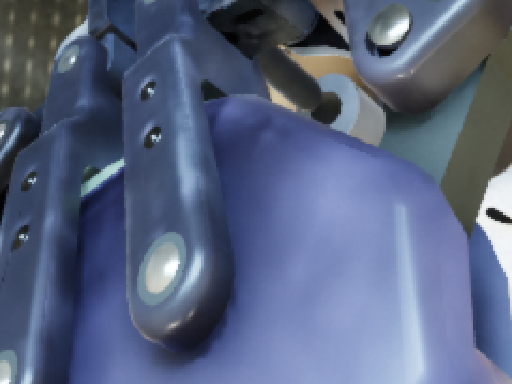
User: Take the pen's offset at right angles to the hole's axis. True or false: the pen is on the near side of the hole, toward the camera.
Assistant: False
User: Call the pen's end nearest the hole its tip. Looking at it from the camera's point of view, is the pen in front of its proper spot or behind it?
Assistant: behind
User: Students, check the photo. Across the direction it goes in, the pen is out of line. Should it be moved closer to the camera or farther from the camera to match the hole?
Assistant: Closer
